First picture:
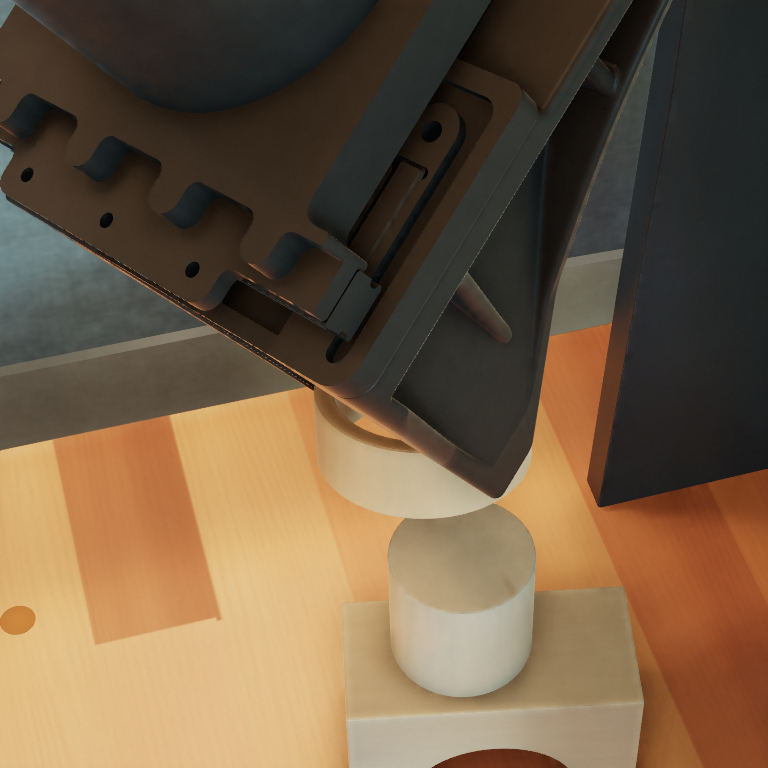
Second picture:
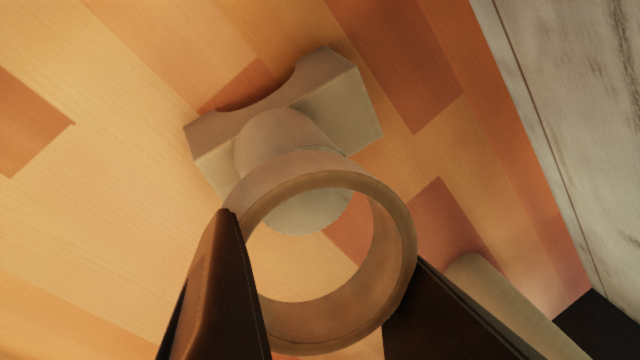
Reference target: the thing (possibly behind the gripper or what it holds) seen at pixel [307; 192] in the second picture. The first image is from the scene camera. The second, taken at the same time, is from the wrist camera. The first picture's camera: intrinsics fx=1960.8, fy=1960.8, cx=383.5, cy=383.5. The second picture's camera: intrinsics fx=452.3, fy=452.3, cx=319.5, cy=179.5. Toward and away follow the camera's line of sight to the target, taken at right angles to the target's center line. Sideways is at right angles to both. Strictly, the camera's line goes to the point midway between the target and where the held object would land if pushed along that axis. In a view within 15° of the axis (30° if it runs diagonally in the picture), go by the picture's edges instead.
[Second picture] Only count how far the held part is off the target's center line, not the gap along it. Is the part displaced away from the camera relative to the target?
No
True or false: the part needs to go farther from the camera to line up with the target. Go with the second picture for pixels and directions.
True
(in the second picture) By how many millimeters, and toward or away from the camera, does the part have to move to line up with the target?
6.9 mm away from the camera.
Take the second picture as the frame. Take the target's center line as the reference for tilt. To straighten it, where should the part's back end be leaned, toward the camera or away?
It should be leaned away from the camera.
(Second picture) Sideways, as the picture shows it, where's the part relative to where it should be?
Too far left
